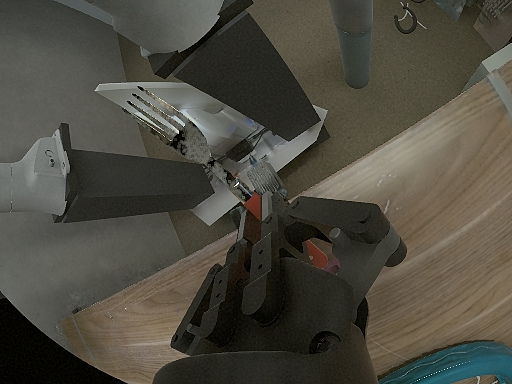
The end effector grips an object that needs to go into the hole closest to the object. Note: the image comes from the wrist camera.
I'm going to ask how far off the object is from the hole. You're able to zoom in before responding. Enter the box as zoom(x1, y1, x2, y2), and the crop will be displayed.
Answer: zoom(280, 210, 380, 310)
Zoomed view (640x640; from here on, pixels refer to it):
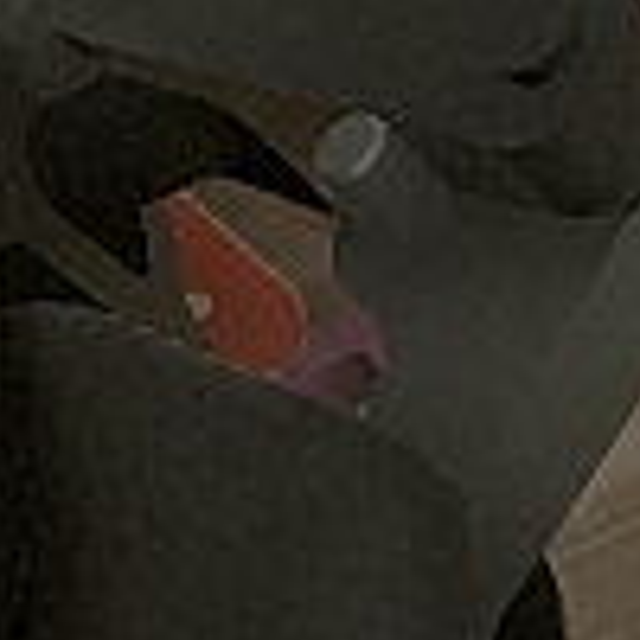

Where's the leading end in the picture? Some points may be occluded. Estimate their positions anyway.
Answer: (274, 361)

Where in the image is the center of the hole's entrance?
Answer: (320, 404)

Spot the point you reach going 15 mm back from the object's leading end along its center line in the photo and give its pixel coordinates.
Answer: (206, 299)

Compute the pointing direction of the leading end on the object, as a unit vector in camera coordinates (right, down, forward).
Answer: [0.71, 0.67, 0.24]

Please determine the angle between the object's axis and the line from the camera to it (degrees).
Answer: 52°

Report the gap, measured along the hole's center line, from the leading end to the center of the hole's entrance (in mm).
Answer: 11.7 mm

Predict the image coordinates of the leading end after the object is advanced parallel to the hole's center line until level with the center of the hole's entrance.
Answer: (324, 409)

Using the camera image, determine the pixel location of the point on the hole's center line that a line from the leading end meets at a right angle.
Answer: (270, 356)

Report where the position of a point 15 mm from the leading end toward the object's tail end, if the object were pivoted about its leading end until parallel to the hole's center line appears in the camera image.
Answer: (205, 296)

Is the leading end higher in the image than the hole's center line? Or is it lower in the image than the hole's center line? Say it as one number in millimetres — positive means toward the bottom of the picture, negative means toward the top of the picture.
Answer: 0.1

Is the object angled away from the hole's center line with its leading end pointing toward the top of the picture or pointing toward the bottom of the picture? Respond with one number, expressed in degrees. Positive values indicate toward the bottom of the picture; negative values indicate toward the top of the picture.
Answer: -1
